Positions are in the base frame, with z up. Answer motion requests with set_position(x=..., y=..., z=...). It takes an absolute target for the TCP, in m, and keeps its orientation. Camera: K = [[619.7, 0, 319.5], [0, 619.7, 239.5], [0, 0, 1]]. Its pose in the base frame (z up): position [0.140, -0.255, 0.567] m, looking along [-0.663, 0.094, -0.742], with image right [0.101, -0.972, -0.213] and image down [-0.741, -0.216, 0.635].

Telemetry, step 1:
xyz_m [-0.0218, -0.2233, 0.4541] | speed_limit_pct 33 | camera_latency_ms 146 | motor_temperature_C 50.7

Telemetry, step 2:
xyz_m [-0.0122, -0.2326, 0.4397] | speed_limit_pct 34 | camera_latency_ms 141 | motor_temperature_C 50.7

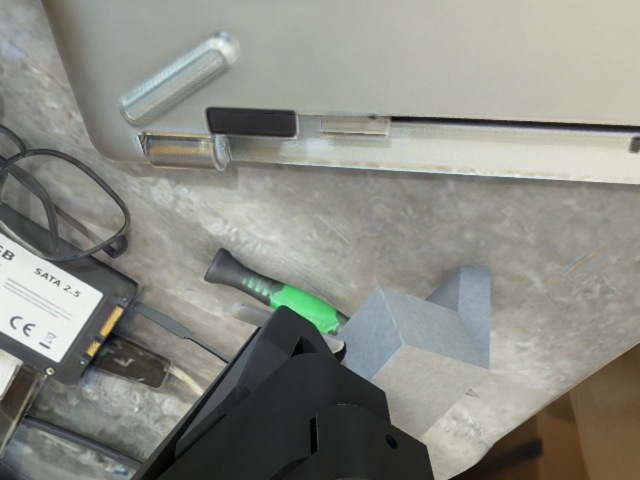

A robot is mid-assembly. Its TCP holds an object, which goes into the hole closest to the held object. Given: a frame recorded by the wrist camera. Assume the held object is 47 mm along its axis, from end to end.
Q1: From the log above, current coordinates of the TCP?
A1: [-0.0122, -0.2326, 0.4397]
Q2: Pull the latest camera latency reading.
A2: 141 ms
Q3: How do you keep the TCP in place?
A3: set_position(x=-0.0122, y=-0.2326, z=0.4397)
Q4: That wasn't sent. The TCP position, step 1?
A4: [-0.0218, -0.2233, 0.4541]
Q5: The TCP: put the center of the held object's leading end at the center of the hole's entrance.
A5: set_position(x=-0.0183, y=-0.2319, z=0.4388)
